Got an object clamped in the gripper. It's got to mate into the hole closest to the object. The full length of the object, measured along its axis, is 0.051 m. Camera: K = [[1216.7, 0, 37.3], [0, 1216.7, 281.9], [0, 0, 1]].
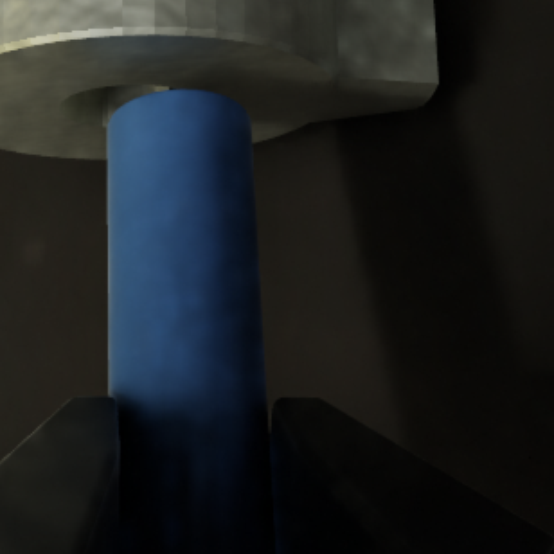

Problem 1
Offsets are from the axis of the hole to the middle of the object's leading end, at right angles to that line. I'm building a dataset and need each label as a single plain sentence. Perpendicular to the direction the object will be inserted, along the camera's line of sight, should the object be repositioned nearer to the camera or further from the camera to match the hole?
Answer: It should be repositioned further from the camera.

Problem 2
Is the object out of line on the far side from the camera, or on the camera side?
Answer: On the camera side, 7 mm.

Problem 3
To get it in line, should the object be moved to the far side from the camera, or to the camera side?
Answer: To the far side from the camera, 7 mm.

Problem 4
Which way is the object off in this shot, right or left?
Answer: It's off to the right.

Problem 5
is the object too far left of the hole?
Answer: no

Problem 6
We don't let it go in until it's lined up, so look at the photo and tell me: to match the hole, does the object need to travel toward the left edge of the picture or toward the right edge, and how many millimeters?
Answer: Toward the left edge, 5 mm

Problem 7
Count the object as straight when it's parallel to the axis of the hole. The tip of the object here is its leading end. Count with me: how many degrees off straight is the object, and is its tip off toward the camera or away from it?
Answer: 13 degrees, away from the camera.

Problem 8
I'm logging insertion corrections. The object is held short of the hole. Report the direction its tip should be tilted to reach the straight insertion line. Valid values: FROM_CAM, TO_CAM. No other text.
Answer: TO_CAM

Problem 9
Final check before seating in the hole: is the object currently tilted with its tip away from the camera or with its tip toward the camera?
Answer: It is tilted with its tip 13° away from the camera.
